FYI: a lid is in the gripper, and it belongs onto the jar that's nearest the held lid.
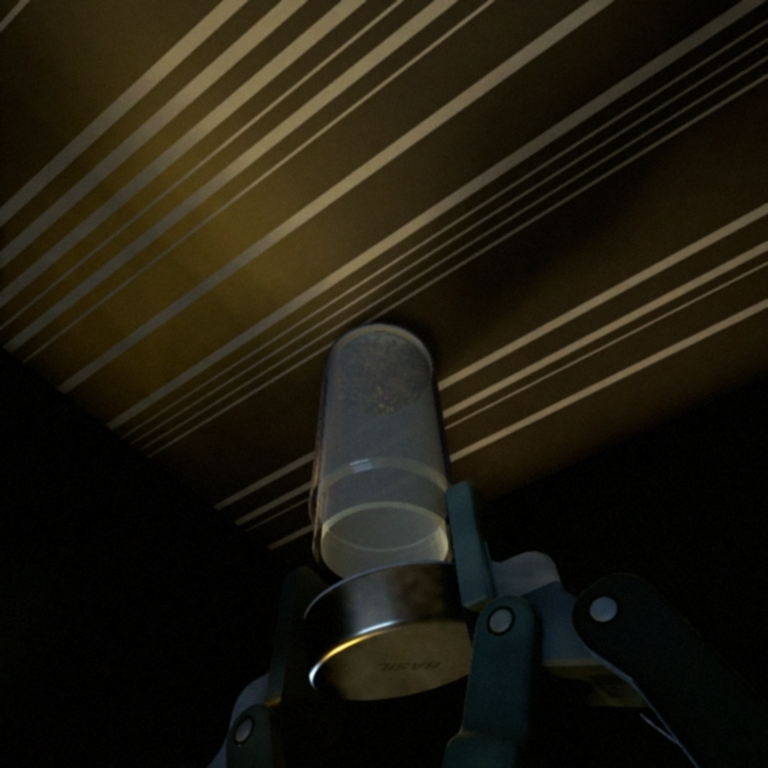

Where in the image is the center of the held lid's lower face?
(395, 606)

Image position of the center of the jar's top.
(383, 515)

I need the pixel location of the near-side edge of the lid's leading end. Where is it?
(397, 562)

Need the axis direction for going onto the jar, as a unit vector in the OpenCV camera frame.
[-0.02, -0.60, 0.80]

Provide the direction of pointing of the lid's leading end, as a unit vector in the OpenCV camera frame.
[-0.18, -0.70, 0.69]

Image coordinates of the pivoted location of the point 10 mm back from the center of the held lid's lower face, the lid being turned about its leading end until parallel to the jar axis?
(397, 646)

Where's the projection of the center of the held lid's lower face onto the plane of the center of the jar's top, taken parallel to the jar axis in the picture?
(391, 503)

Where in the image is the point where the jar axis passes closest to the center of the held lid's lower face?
(386, 618)

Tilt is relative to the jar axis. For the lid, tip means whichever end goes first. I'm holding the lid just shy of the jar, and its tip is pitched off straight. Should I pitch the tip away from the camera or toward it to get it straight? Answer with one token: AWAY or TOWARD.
AWAY

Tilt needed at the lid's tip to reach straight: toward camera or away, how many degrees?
Away, 8°

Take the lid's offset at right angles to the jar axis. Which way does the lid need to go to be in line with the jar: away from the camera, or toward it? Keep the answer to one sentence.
It needs to go away from the camera.

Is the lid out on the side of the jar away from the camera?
No

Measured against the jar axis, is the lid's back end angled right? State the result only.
yes

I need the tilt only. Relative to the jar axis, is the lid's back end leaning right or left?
right

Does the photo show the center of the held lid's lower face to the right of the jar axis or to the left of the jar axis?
right

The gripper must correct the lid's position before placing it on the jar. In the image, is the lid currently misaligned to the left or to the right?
To the right
